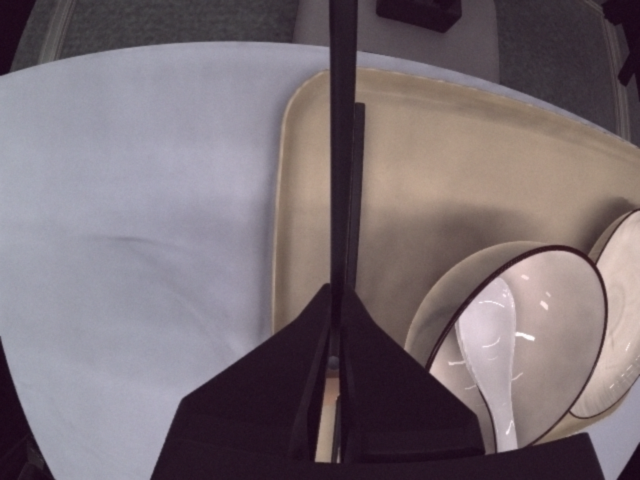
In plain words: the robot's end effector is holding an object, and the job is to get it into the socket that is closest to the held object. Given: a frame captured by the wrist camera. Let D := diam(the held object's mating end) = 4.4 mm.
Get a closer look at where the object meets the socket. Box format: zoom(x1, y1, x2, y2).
zoom(280, 300, 380, 400)
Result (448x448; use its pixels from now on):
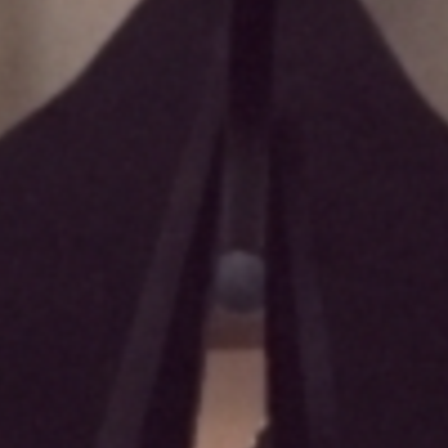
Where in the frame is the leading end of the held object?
[244, 237]
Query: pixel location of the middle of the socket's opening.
[240, 282]
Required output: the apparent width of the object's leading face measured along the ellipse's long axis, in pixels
46
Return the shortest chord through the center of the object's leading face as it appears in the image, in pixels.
39
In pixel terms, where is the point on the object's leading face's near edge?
[238, 256]
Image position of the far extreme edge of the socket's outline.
[249, 253]
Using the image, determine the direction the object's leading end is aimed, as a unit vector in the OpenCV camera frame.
[0.02, 0.75, 0.66]
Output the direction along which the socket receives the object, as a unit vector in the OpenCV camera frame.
[-0.10, 0.74, 0.66]
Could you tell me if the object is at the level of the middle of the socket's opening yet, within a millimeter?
no
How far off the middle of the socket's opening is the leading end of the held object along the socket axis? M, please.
0.004 m
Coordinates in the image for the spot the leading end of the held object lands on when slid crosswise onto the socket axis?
[246, 264]
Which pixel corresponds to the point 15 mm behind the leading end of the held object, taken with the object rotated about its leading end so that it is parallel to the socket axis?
[269, 156]
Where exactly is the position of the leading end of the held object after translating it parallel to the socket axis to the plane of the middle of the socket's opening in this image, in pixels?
[239, 255]
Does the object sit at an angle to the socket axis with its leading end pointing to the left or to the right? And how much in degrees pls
7° right
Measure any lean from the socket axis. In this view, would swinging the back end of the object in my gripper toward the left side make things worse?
Yes
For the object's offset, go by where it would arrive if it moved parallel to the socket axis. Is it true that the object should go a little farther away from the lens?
No
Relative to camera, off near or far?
Far
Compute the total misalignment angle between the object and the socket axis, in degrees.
7
